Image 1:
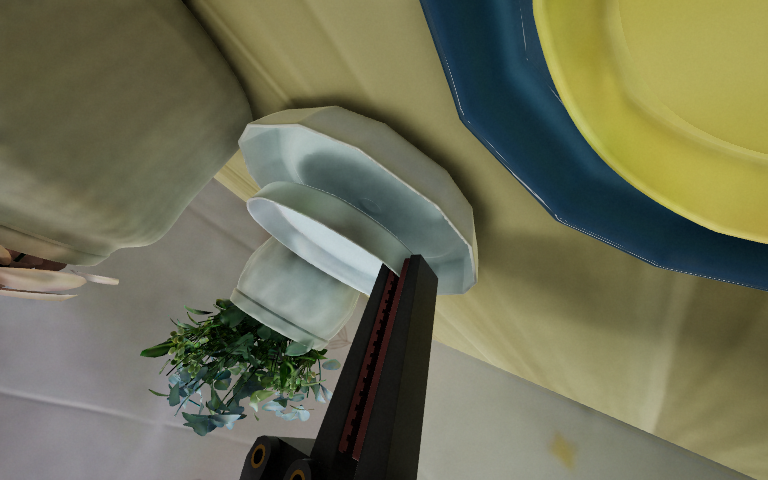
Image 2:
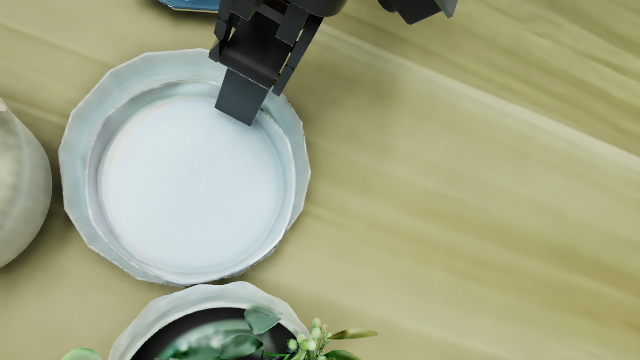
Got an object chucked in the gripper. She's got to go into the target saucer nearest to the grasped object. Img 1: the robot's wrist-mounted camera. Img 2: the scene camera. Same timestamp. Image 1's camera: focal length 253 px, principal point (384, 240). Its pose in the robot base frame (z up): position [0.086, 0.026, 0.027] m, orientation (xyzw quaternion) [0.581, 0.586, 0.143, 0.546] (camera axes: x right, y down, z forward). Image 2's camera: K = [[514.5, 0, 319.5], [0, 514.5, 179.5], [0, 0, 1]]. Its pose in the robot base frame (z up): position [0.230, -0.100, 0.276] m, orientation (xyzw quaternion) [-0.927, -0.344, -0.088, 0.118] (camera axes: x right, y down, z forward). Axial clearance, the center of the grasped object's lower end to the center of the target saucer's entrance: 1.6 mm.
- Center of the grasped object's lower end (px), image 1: (347, 239)
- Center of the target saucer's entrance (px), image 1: (353, 232)
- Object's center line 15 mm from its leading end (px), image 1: (334, 260)
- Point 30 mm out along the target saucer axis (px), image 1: (323, 278)
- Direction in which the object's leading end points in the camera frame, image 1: [0.46, -0.81, 0.35]
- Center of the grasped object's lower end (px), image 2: (194, 182)
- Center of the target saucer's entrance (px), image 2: (191, 162)
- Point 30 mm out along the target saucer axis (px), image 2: (191, 151)
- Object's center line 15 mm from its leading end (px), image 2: (195, 178)
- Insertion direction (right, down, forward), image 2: [-0.24, 0.16, 0.96]
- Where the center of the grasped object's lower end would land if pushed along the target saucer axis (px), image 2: (194, 183)
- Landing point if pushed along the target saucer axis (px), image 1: (349, 237)
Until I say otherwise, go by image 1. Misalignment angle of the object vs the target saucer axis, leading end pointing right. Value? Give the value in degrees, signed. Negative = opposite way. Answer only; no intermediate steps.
-1
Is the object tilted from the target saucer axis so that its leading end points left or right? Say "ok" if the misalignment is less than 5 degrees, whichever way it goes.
ok
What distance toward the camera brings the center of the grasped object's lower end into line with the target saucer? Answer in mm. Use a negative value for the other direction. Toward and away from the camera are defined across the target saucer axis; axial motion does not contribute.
12
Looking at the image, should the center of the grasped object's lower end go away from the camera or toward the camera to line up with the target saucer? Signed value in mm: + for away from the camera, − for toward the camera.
-12
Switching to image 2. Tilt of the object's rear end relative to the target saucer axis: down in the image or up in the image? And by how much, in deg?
0 degrees
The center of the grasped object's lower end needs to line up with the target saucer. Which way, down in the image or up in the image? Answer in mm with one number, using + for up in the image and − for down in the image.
12
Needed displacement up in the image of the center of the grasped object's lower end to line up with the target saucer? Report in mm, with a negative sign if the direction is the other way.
12
